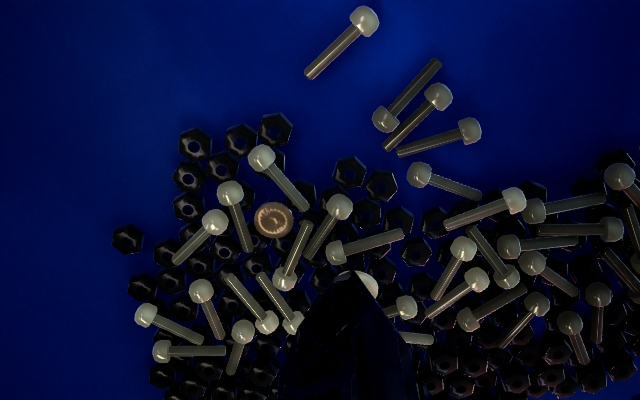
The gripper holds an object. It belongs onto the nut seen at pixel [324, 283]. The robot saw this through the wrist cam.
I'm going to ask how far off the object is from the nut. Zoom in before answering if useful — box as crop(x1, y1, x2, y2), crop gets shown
crop(270, 210, 430, 370)
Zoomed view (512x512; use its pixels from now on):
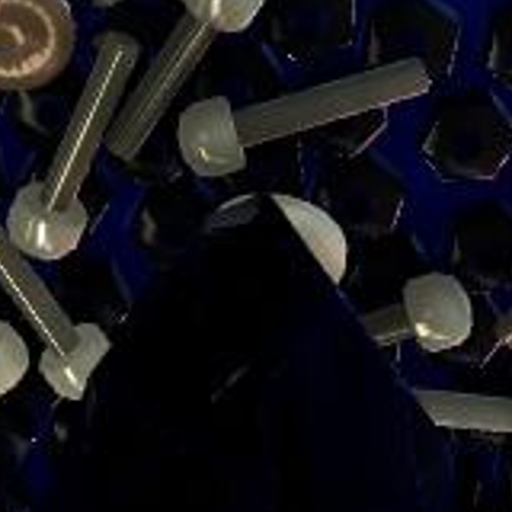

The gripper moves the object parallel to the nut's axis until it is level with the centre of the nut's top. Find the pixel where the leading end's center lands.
[274, 216]

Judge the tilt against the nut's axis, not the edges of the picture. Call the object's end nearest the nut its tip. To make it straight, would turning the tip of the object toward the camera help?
No

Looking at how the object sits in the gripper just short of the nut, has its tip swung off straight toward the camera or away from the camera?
Its tip has swung 13.9° toward the camera.

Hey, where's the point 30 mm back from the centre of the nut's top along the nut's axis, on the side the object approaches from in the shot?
[175, 486]

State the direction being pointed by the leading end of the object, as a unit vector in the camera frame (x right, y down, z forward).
[0.19, -0.64, 0.74]

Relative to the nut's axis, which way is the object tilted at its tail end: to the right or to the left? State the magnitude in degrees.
11.4° left

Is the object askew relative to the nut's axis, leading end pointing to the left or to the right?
right

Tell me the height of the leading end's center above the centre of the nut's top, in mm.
3.6

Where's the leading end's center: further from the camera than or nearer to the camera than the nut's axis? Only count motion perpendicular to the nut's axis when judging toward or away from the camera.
nearer

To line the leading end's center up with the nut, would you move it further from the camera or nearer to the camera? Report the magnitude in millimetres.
1.4 mm further

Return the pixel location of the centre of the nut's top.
[175, 233]

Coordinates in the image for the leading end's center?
[276, 241]
